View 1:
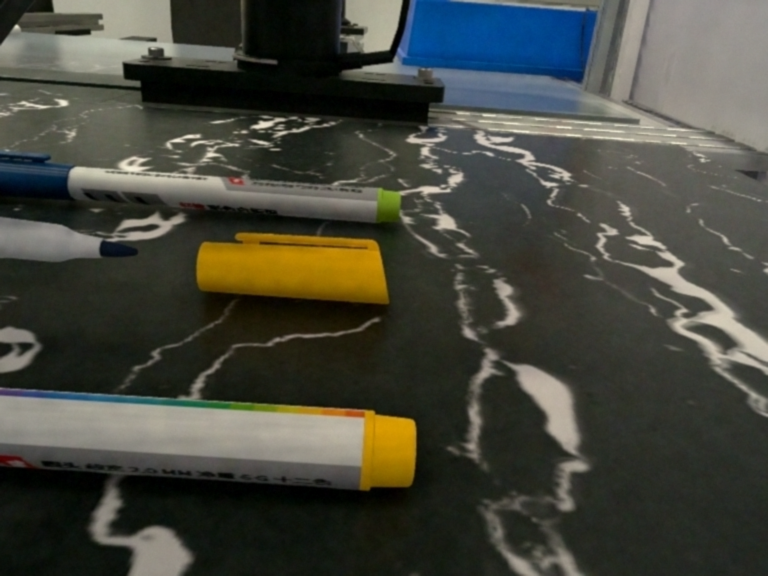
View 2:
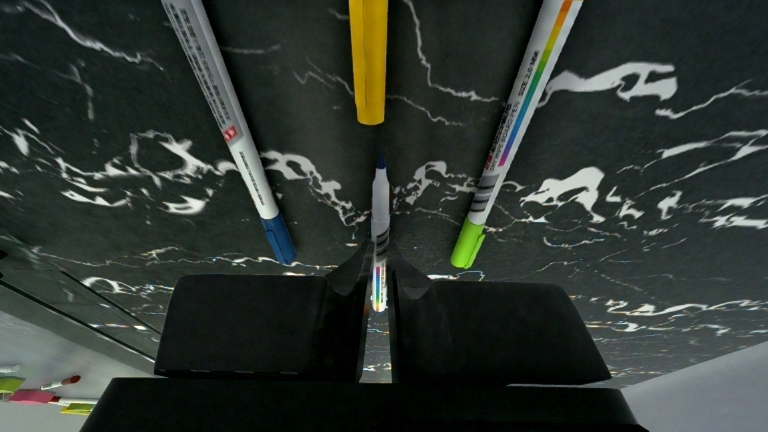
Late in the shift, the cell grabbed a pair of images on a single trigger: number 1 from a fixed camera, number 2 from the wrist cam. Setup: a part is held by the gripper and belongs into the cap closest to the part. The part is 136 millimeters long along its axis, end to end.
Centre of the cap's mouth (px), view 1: (203, 266)
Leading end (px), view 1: (138, 252)
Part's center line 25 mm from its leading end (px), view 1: (18, 239)
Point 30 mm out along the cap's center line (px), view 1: (67, 258)
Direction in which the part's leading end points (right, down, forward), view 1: [0.99, 0.11, 0.05]
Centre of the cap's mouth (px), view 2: (370, 119)
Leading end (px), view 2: (381, 152)
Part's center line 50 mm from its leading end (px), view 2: (380, 233)
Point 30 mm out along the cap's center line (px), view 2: (372, 179)
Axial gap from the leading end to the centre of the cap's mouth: 12 mm
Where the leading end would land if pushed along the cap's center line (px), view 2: (381, 124)
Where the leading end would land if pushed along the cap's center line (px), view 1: (196, 255)

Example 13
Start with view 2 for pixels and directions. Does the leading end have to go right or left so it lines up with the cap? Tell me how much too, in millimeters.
Left, 4 mm

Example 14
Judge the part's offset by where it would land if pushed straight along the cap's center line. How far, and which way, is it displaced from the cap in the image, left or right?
4 mm right

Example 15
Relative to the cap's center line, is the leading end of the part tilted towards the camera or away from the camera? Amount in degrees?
Away, 3 deg

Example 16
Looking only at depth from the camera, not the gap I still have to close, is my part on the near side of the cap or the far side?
It's on the near side.

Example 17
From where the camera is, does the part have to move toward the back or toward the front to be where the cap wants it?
back

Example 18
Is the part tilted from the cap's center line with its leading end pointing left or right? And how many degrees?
0 deg
